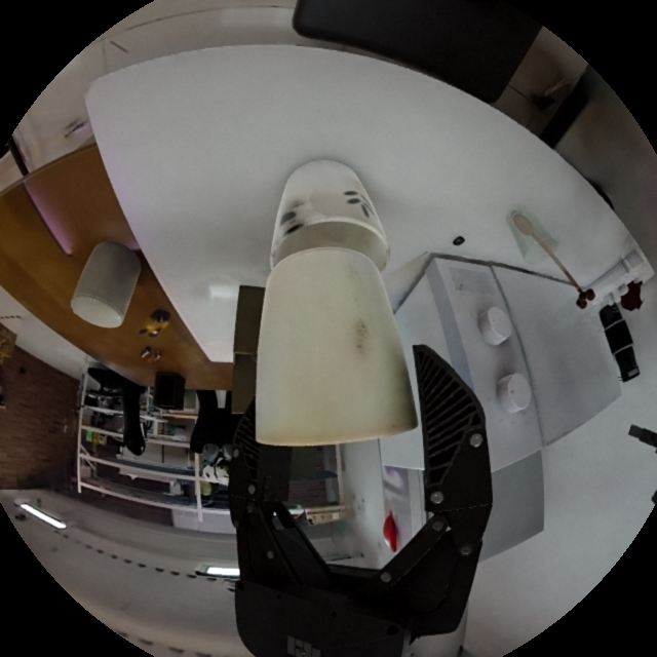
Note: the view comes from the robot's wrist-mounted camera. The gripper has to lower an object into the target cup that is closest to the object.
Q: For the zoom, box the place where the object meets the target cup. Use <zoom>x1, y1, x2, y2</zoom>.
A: <zoom>140, 140, 540, 540</zoom>
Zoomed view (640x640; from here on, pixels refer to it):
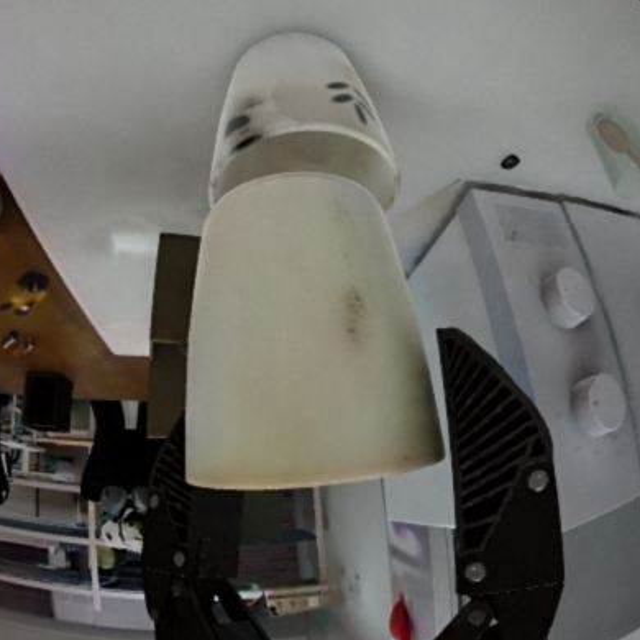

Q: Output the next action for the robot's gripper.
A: Swing the object's back end 5.4° towards the camera, pivoting on its leading end. Move the object 5.8 mm right and 8.1 mm away from the camera. Then slide it straight in.

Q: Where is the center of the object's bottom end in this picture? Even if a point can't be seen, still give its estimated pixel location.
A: x=293, y=222

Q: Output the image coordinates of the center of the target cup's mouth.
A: x=306, y=200

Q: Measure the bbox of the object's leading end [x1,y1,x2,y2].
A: [207, 168, 378, 260]

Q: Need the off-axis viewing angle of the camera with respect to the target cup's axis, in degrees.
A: 50.2

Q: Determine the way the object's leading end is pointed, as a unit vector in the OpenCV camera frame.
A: [-0.09, -0.93, 0.35]

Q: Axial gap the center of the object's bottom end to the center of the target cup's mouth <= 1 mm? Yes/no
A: no

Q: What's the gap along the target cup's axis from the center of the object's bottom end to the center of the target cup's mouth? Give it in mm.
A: 17.2 mm

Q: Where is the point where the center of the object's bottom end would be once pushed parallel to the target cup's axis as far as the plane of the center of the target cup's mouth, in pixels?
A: x=290, y=188

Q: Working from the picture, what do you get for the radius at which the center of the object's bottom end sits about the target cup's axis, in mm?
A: 10.0
